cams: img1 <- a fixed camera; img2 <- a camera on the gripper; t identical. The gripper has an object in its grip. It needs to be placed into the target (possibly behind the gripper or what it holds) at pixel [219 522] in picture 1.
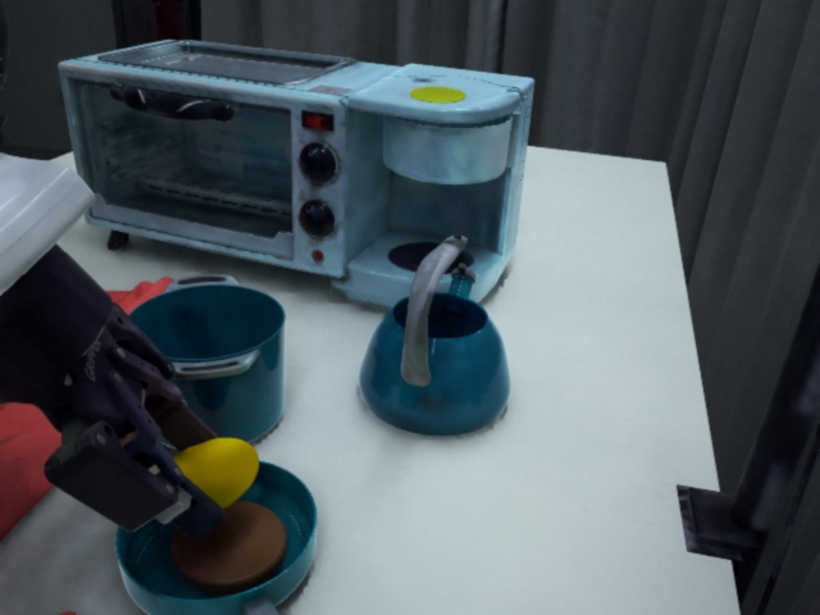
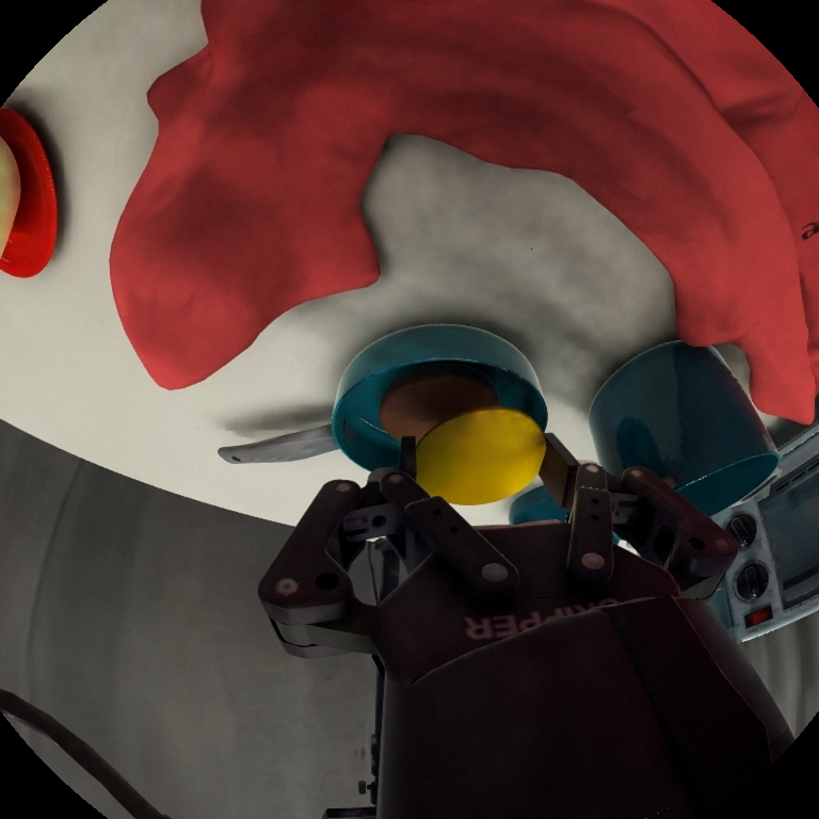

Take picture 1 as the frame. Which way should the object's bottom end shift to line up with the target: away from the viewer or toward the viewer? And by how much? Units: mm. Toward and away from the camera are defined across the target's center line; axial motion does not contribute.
Toward, 18.1 mm
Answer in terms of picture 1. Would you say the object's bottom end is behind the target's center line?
Yes
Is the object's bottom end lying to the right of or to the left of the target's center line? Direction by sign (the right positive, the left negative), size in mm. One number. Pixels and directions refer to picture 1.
-6.0
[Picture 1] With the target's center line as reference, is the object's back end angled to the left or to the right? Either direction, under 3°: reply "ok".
Left
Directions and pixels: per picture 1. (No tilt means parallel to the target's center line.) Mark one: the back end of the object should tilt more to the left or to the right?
right
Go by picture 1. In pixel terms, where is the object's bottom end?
(204, 479)
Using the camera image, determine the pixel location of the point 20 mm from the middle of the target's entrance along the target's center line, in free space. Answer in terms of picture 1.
(216, 496)
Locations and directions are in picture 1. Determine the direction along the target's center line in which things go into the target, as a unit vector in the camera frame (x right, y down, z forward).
[-0.05, 0.88, 0.47]
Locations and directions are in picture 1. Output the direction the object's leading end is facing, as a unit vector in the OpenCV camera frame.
[0.20, 0.83, 0.52]
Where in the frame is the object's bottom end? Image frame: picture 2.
(479, 460)
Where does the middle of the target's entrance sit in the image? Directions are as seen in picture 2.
(440, 436)
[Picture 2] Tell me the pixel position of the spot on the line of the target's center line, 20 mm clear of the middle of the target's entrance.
(442, 470)
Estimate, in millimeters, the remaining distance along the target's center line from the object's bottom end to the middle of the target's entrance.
18.4 mm
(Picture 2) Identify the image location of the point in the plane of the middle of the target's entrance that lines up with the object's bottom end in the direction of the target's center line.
(476, 428)
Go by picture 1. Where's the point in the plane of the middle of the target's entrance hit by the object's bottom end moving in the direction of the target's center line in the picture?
(206, 502)
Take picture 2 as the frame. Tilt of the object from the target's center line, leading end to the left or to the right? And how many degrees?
Left, 2°
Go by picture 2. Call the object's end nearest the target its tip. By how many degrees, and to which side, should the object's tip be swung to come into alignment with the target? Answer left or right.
2 degrees, right
